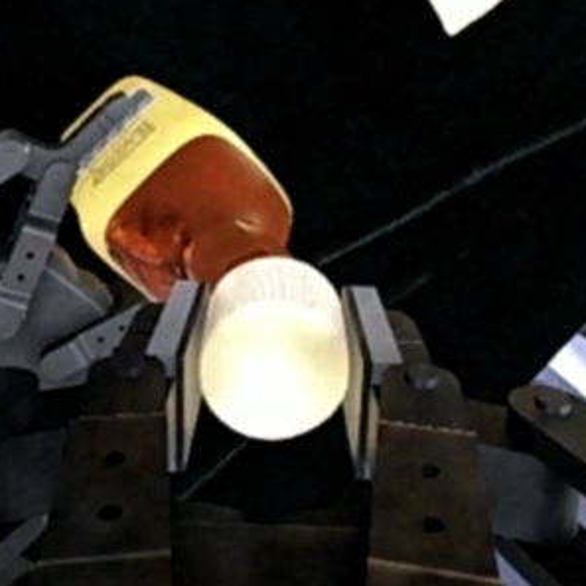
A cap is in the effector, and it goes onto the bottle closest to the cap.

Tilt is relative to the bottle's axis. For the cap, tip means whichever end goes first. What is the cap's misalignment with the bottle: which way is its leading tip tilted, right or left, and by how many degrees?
Right, 21 degrees
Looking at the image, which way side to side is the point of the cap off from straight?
Right
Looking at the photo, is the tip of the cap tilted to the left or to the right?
To the right.
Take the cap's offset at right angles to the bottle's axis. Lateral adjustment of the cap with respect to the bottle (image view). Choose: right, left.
Right
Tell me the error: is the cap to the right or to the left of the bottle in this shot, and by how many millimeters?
To the left, 2 millimeters
